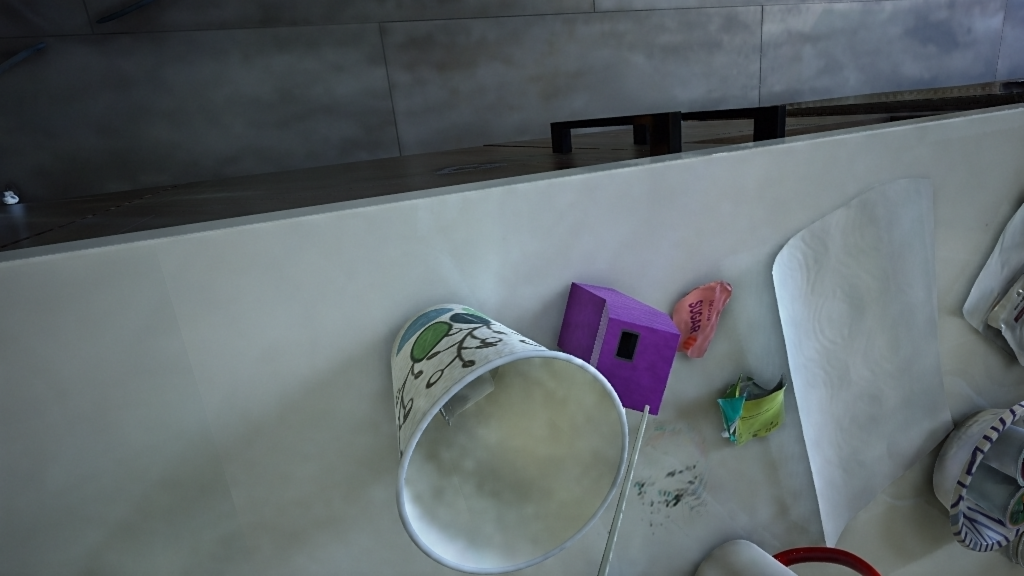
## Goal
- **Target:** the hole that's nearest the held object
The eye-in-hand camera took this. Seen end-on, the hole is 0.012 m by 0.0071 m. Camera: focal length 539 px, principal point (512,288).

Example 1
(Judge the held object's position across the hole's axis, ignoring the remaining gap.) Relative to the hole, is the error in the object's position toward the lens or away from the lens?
Toward the lens
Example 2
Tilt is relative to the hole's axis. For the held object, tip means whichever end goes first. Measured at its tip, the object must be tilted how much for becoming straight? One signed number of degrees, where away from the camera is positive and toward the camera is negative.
-4.6°
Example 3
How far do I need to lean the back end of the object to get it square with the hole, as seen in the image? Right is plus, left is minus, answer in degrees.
10.4°
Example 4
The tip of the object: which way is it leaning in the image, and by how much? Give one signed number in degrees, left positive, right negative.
-10.4°
